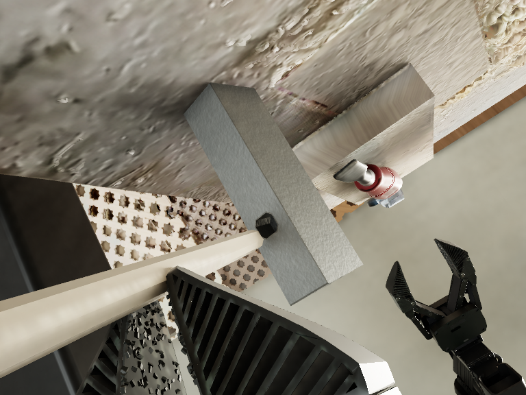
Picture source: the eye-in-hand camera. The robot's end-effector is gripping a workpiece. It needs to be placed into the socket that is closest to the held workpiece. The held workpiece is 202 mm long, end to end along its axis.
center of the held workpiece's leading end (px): (251, 241)
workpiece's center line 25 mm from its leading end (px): (236, 247)
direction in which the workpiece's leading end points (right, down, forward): [0.21, 0.01, 0.98]
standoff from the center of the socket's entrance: 14 mm
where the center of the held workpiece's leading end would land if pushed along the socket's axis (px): (269, 235)
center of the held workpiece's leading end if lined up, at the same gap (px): (247, 230)
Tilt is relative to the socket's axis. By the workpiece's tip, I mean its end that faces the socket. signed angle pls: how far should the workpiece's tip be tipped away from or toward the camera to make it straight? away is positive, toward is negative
-26.3°
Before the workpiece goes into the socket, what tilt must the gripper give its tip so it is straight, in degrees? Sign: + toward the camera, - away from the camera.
+26.3°
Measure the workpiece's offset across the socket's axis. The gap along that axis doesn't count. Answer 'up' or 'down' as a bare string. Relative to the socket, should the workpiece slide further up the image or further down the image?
up
